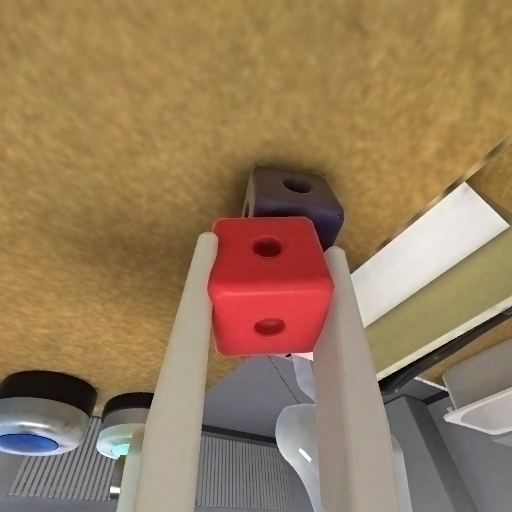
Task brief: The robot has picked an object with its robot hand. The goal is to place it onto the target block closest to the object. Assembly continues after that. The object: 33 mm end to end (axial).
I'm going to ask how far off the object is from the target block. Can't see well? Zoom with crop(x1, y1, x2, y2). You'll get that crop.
crop(130, 160, 390, 420)
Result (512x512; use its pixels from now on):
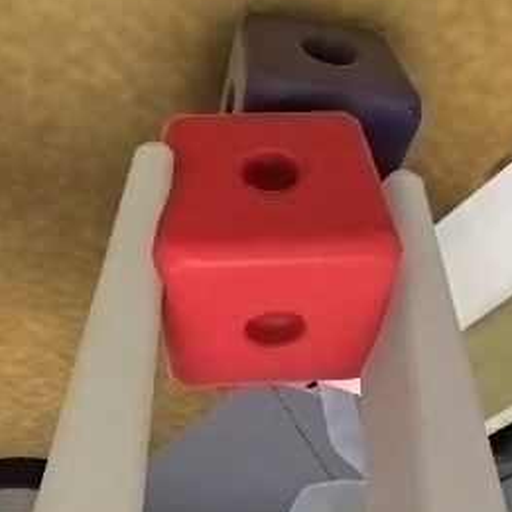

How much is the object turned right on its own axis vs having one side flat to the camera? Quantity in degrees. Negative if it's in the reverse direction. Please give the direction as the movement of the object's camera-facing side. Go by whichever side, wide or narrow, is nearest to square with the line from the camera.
6

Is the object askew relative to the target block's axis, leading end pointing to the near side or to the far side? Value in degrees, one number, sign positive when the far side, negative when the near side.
-1

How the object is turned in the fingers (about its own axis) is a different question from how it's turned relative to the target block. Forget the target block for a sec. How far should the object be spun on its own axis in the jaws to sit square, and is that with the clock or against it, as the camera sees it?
9 degrees with the clock

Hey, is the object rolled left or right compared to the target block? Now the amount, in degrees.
11° left

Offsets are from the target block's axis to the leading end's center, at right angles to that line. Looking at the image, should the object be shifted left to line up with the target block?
No

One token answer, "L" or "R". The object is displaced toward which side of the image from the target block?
L

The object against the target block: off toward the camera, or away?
toward the camera

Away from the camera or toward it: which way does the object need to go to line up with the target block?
away
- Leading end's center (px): (258, 180)
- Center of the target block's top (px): (318, 169)
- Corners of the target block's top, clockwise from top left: (253, 84), (429, 110), (370, 236), (221, 221)
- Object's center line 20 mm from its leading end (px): (267, 261)
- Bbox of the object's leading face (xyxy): [164, 106, 356, 242]
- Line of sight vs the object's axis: 41°
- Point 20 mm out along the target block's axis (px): (337, 243)
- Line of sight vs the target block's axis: 40°
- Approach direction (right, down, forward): [-0.06, -0.65, 0.76]
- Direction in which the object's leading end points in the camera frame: [-0.06, -0.66, 0.75]

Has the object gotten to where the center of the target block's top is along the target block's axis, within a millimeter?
No
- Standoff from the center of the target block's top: 3.6 mm
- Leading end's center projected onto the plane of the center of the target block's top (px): (257, 169)
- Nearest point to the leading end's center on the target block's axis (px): (321, 181)
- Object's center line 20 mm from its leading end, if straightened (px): (268, 259)
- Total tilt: 1°
